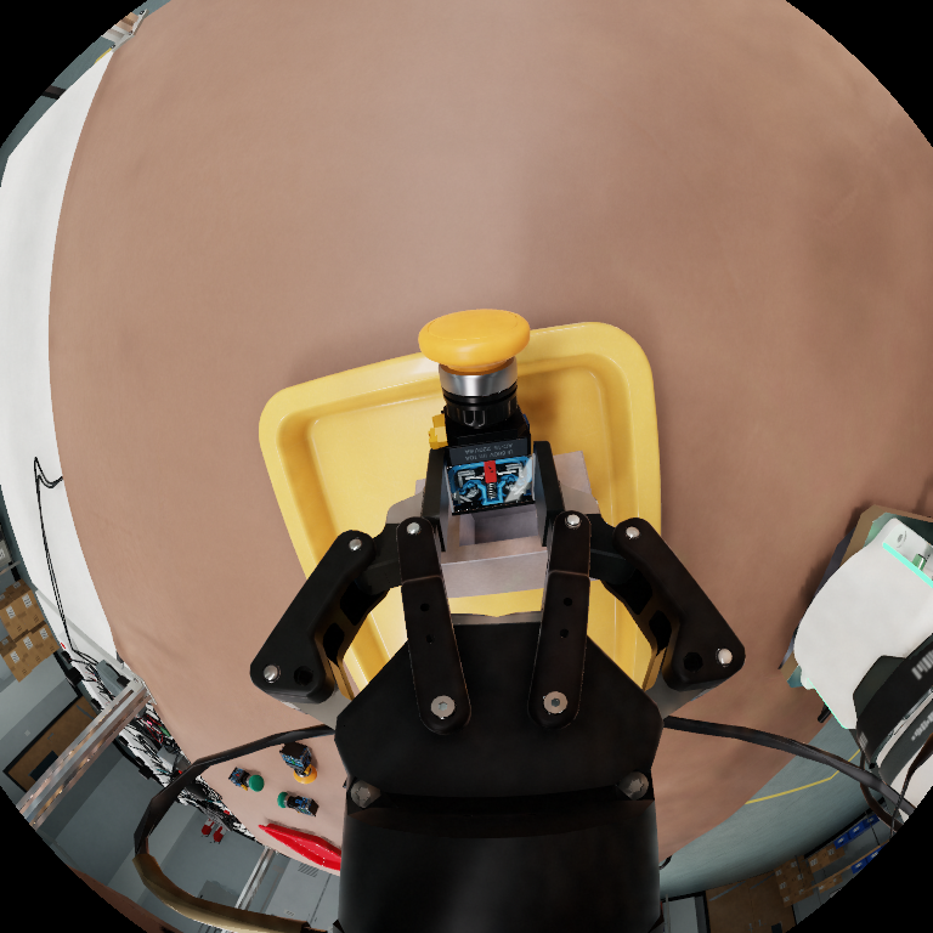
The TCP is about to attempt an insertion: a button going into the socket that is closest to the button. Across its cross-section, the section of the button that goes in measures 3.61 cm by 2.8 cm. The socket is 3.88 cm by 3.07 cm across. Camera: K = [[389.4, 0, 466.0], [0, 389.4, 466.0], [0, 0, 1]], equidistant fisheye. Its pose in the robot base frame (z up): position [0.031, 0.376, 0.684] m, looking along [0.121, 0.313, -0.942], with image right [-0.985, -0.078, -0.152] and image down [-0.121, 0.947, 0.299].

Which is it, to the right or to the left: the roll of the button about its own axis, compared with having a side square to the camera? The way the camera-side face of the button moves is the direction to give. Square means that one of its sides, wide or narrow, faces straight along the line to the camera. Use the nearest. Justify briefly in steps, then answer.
Across its leading end, its midline runs from (450, 494) to (528, 482)
Square to the camera, that would run from (450, 492) to (529, 484)
So it's rolled about 4° to the right
Answer: right

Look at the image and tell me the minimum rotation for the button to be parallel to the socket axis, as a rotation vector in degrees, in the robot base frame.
[-12, 2, 9]

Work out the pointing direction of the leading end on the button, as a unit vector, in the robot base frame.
[-0.12, 0.91, -0.39]

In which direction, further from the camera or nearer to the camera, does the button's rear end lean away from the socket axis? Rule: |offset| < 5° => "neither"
further

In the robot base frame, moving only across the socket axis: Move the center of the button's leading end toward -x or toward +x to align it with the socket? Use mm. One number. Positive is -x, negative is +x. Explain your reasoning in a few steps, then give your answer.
Move to the right ≈ -1.7 mm, along [-0.85, -0.46, -0.23]
Move further from the camera ≈ 0.4 mm, along [0.44, -0.42, -0.79]
x: -1.7 × -0.85 + 0.4 × 0.44 = 1.6 mm
Answer: -1.6

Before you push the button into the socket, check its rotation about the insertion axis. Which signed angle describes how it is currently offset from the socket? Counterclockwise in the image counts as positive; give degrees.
+8°

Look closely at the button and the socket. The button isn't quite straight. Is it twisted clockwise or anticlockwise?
anticlockwise

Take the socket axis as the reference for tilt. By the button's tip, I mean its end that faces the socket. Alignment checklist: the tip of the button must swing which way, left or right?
right

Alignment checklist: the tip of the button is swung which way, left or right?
left

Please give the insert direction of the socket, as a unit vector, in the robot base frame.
[-0.27, 0.78, -0.56]

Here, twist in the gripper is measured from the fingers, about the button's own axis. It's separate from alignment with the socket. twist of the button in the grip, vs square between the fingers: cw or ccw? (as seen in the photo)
ccw

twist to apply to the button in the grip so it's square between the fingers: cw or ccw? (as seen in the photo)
cw
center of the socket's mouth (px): (497, 514)
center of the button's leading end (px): (489, 488)
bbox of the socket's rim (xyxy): [459, 482, 538, 546]
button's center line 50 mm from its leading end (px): (480, 390)
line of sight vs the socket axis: 34°
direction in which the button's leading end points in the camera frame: [0.11, 0.76, 0.64]
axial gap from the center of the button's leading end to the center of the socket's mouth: 22.1 mm
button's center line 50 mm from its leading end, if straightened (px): (455, 410)
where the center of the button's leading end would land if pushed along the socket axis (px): (500, 513)
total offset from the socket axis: 1.8 mm
